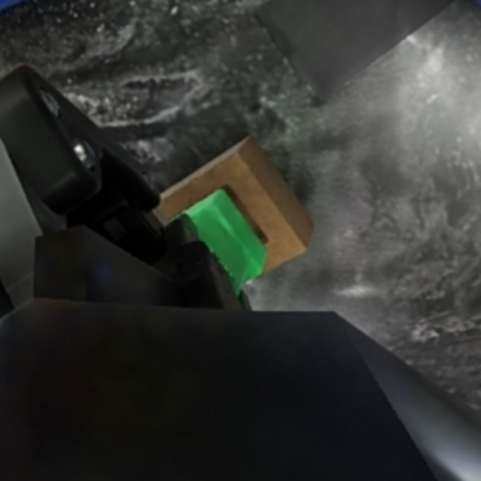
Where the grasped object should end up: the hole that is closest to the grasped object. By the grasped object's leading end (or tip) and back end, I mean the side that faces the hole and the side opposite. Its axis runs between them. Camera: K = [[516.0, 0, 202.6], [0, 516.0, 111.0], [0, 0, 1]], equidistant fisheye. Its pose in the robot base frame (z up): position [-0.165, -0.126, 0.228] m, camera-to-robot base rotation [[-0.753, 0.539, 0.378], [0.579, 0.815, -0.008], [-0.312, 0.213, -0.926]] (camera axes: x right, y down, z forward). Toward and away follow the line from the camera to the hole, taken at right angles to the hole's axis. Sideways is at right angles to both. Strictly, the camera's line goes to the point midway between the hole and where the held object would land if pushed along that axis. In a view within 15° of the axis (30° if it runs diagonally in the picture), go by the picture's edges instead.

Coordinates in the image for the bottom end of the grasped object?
x=181, y=257
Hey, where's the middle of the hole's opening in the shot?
x=193, y=244
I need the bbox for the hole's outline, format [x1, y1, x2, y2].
[125, 182, 269, 296]
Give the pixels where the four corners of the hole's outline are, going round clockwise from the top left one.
x=125, y=244, x=227, y=182, x=269, y=241, x=164, y=296
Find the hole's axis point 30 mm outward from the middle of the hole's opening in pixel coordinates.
x=170, y=275
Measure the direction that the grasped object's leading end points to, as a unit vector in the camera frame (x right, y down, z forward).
[0.22, -0.15, 0.96]
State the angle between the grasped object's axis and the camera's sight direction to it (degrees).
29°
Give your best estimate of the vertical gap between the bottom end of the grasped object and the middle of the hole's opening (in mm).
28.8 mm
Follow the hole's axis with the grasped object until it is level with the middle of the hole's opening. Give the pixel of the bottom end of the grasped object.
x=203, y=228
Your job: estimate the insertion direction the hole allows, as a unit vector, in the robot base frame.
[0.00, 0.00, -1.00]
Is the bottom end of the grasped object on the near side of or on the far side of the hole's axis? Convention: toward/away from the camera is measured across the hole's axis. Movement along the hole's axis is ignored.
near side
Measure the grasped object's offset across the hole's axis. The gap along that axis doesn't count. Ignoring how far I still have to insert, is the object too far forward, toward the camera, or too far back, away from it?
It's too far forward.
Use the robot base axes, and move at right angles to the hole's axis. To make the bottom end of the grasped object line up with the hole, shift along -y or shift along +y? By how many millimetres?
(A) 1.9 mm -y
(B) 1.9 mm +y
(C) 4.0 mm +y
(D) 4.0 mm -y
C
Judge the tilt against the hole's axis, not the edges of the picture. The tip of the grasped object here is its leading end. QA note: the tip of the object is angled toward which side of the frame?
Left
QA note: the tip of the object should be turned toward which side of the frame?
Right
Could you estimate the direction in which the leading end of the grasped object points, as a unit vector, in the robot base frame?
[0.11, 0.00, -0.99]
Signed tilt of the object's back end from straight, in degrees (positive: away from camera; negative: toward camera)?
-6°
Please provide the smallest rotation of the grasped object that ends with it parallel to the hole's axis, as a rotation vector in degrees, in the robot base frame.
[0, 7, 0]
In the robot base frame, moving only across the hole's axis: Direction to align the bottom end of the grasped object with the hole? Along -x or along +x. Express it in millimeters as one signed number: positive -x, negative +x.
-9.1
